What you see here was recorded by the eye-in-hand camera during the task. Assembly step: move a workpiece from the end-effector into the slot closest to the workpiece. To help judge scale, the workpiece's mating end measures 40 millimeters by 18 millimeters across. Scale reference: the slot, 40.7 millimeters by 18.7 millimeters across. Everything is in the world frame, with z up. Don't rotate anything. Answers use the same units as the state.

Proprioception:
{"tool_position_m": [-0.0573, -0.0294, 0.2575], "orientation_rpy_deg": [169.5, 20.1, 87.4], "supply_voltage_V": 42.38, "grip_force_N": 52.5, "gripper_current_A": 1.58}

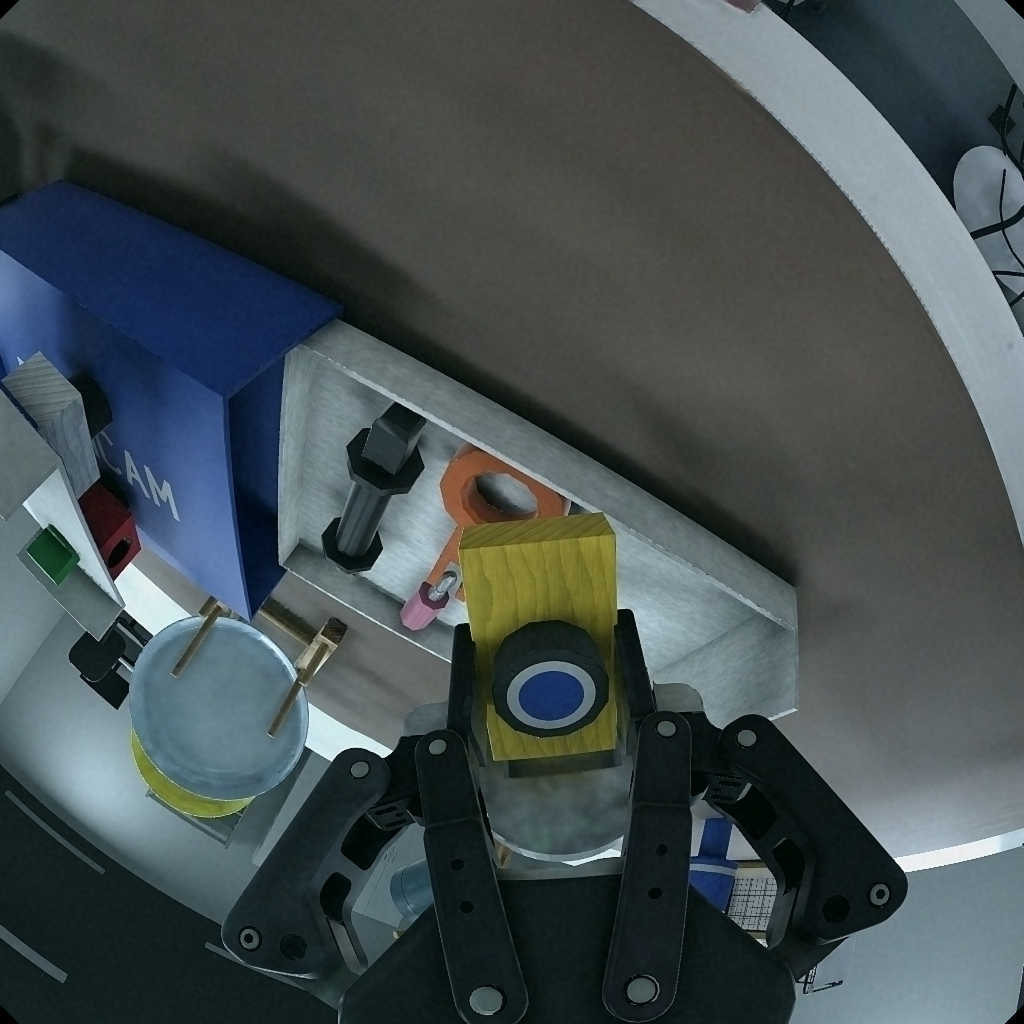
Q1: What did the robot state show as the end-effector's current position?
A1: [-0.0573, -0.0294, 0.2575]
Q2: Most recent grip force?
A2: 52.5 N
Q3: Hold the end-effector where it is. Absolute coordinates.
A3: [-0.0573, -0.0294, 0.2575]
